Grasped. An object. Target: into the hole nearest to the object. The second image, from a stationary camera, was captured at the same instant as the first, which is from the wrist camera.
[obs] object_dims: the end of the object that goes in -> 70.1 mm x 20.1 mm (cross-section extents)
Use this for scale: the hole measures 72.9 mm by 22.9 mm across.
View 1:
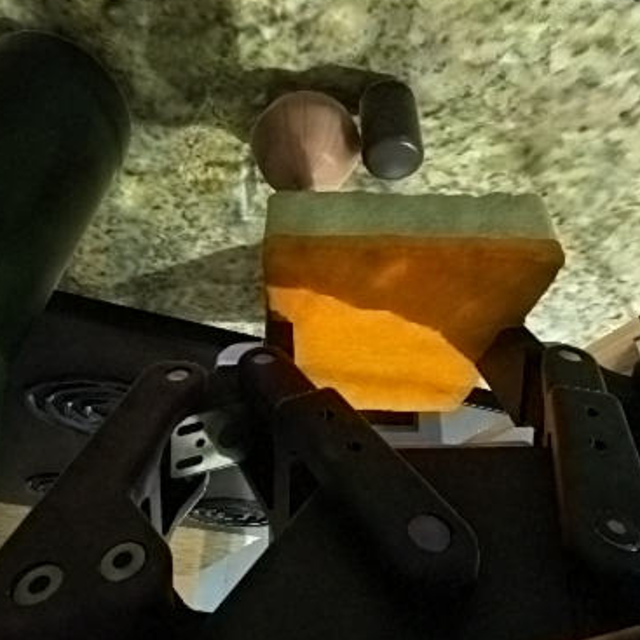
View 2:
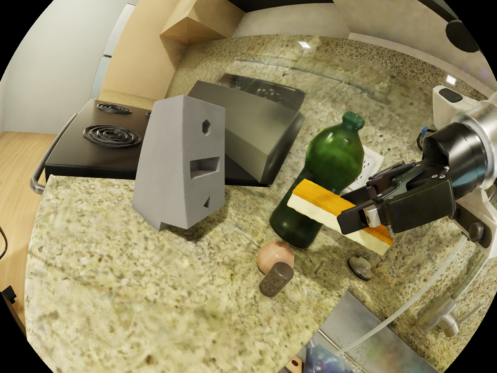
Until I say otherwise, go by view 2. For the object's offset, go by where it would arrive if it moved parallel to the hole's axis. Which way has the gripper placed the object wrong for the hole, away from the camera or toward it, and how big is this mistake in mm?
Toward the camera, 2.2 mm.
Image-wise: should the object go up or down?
Up
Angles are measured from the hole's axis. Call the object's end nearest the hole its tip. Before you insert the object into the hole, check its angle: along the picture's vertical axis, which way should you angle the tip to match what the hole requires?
Down
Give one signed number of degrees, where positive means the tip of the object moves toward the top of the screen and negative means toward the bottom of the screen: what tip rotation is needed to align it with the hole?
-21
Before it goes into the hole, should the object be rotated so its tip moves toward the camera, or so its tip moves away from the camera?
It should be rotated so its tip moves toward the camera.
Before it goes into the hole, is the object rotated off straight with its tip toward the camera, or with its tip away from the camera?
It's rotated with its tip away from the camera.
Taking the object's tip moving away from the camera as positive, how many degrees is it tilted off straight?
2°
